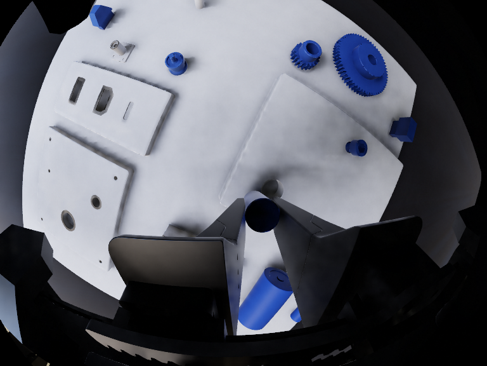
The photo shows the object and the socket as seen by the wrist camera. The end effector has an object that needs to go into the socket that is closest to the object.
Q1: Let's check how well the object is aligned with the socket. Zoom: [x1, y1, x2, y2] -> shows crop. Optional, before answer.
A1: [200, 170, 310, 280]
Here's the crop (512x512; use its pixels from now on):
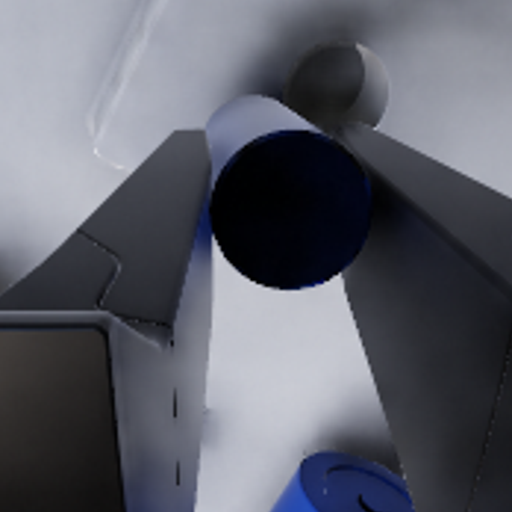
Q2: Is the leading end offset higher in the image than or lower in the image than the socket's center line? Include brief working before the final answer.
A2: Leading end at [252, 148], socket at [336, 95]
Gap along the axis ≈ 2.2 mm
Pushed straight in, it lands at [250, 144]
Its miss has a component of 45.9 px down in the image
Scale that way ≈ 6.29 px/mm
Offset = 45.9 / 6.29 = 7.3 mm
Answer: lower
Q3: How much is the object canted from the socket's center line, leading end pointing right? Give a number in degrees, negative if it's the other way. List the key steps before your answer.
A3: Leading end at [252, 148]
30 mm back along its center line: [272, 180]
If it were straight, that would be at [290, 223]
The difference has a component of 19.0 px left
At about 8.26 px/mm, that's 19.0 / 8.26 = 2.3 mm
Its rear end leans asin(2.3 / 30) = 4° that way, so its leading end points right
Answer: 4
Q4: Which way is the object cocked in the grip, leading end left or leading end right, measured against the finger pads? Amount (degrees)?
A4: right, 1 degree
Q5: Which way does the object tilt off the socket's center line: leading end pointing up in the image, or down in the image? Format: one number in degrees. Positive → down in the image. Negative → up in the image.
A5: 10
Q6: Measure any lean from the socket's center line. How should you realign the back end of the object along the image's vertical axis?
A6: Tilt it down
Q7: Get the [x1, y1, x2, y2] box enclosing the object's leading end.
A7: [199, 95, 304, 200]
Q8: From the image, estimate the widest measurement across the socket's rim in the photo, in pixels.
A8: 109 px
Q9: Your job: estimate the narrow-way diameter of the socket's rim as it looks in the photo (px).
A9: 102 px
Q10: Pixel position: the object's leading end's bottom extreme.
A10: [252, 200]
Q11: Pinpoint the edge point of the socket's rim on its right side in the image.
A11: [388, 93]
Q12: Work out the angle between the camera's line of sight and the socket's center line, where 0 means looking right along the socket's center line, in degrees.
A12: 20 degrees
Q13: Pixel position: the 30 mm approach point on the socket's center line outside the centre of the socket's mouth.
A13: [396, 154]
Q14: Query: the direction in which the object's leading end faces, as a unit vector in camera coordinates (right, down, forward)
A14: [-0.02, -0.03, 1.00]
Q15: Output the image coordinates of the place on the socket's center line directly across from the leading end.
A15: [340, 98]
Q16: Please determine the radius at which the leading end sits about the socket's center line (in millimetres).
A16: 15.3 mm
